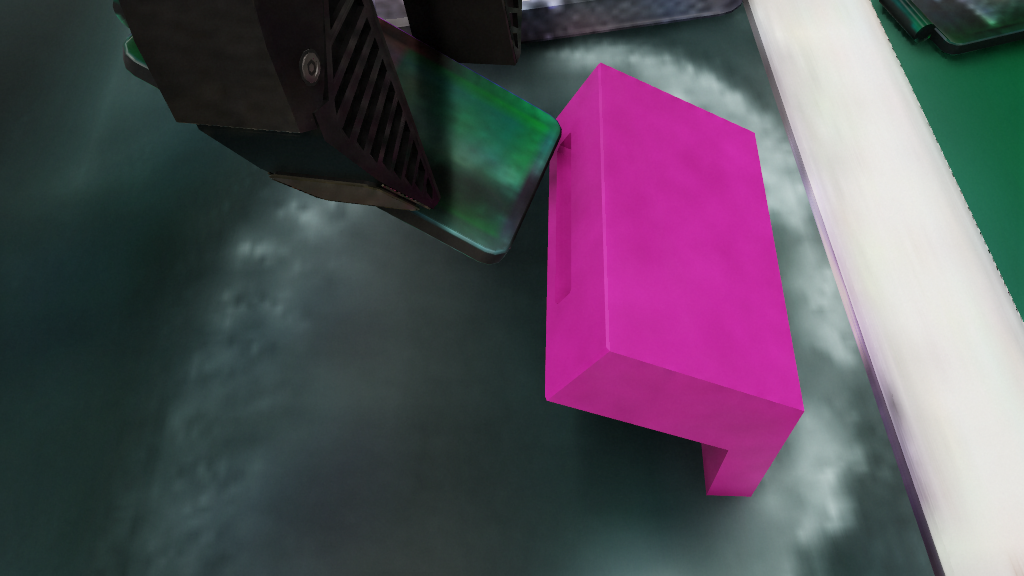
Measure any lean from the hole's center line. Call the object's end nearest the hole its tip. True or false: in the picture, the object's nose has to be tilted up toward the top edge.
True

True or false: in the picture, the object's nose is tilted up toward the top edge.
False

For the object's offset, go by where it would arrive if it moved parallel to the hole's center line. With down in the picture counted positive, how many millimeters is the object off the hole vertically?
-2 mm

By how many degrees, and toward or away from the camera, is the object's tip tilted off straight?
15 degrees, toward the camera.
